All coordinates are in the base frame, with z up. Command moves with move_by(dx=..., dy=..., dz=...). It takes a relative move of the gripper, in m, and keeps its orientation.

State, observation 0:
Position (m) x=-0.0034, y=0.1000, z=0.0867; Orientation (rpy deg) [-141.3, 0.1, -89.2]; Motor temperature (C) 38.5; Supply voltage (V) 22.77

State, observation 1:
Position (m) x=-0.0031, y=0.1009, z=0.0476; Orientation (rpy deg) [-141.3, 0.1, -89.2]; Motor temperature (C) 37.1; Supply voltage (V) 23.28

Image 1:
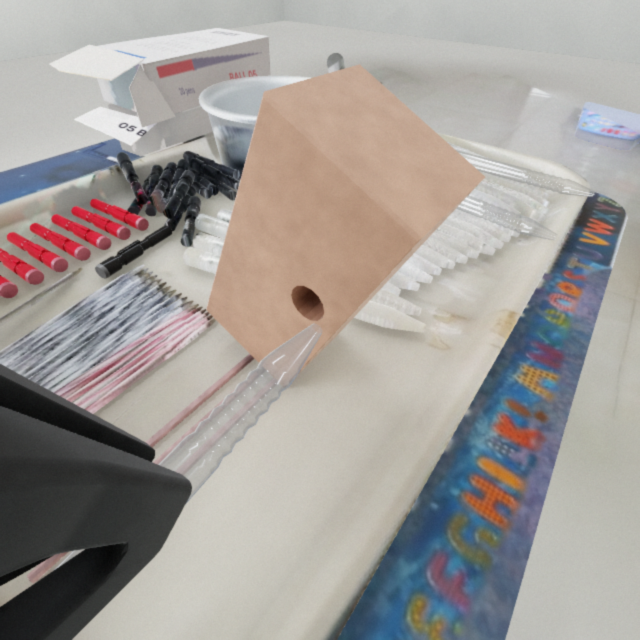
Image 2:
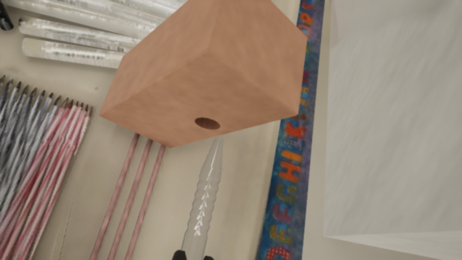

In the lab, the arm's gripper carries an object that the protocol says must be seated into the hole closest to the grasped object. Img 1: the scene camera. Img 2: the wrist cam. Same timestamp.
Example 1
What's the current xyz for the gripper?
x=-0.0031, y=0.1009, z=0.0476
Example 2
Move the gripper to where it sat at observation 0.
move_by(dx=-0.0003, dy=-0.0009, dz=0.0391)
